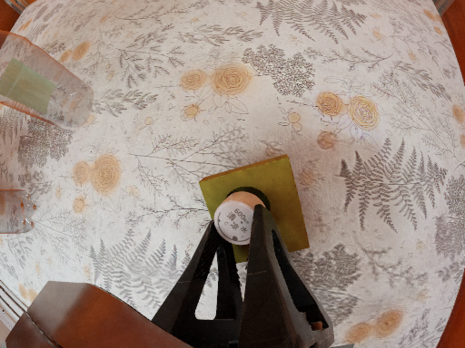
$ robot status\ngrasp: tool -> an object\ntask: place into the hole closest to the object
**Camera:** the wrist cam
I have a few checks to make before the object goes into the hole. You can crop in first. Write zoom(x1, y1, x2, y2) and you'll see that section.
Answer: zoom(190, 150, 290, 250)
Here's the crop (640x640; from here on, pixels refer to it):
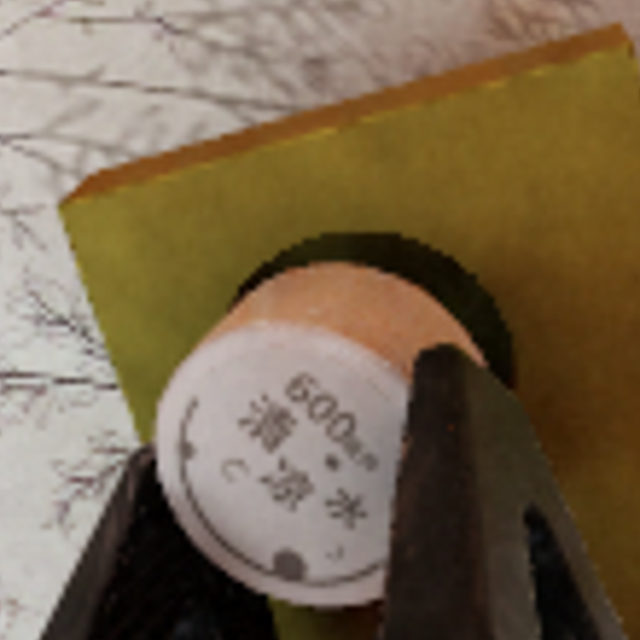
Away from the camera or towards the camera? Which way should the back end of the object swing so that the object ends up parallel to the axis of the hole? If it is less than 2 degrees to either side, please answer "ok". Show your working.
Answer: Leading end at x=350, y=405
10 mm back along its center line: x=315, y=449
If it were straight, that would be at x=339, y=448
The difference has a component of 7.4 px away from the camera
At about 9.94 px/mm, that's 7.4 / 9.94 = 0.7 mm
Its back end leans asin(0.7 / 10) = 4° that way, so its leading end points towards the camera
Answer: Towards
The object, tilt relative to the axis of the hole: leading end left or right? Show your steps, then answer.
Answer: Leading end at x=350, y=405
10 mm back along its center line: x=315, y=449
If it were straight, that would be at x=339, y=448
The difference has a component of 22.7 px left
At about 11.06 px/mm, that's 22.7 / 11.06 = 2.1 mm
Its back end leans asin(2.1 / 10) = 12° that way, so its leading end points right
Answer: Right
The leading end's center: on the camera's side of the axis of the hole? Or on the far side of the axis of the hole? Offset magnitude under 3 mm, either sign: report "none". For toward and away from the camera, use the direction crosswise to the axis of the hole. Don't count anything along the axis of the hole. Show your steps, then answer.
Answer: Leading end at x=350, y=405, hole at x=364, y=376
Gap along the axis ≈ 3.9 mm
Pushed straight in, it lands at x=353, y=390
Its miss has a component of 16.5 px away from the camera
Scale that way ≈ 9.3 px/mm
Offset = 16.5 / 9.3 = 1.8 mm
Answer: none
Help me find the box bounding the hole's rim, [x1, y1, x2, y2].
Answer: [215, 230, 516, 510]
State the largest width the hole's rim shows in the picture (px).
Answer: 302 px
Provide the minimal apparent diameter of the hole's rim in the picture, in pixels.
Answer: 278 px
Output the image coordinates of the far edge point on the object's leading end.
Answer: x=321, y=528
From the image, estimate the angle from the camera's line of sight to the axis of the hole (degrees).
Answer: 22 degrees
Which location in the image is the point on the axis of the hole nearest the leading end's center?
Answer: x=360, y=390
